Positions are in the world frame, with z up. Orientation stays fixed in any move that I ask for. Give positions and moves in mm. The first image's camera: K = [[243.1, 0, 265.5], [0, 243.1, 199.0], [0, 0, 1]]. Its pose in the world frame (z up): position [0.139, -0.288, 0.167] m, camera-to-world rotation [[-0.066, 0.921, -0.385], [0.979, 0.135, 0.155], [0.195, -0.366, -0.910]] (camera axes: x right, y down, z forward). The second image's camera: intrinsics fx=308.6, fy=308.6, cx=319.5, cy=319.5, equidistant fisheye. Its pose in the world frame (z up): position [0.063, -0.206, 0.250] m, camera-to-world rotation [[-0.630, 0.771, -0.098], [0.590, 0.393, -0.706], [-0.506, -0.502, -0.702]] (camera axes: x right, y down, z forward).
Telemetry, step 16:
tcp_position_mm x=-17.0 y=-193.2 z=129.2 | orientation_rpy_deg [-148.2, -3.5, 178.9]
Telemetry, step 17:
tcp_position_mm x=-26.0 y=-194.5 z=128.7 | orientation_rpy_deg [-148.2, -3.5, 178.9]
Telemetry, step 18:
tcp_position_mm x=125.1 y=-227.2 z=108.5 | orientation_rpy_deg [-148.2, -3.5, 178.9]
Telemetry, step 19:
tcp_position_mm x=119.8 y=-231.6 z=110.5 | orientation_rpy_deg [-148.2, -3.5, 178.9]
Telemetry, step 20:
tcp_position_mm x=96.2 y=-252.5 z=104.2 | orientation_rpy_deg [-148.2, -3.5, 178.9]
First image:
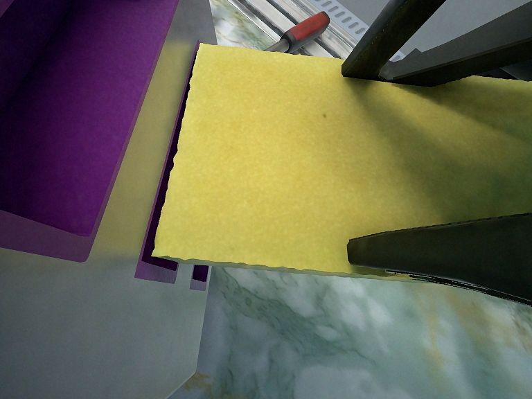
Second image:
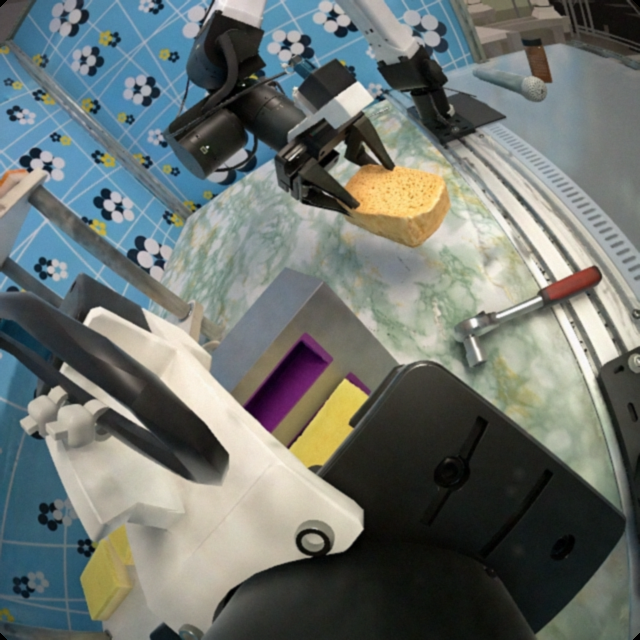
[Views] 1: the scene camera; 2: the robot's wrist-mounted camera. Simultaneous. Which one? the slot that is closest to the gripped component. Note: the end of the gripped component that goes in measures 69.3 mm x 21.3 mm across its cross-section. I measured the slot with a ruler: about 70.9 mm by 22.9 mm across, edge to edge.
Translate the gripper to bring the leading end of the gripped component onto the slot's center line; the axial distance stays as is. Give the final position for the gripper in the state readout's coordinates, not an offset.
x=96.8 y=-252.1 z=102.1
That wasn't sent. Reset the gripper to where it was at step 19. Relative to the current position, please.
x=23.6 y=20.9 z=6.3
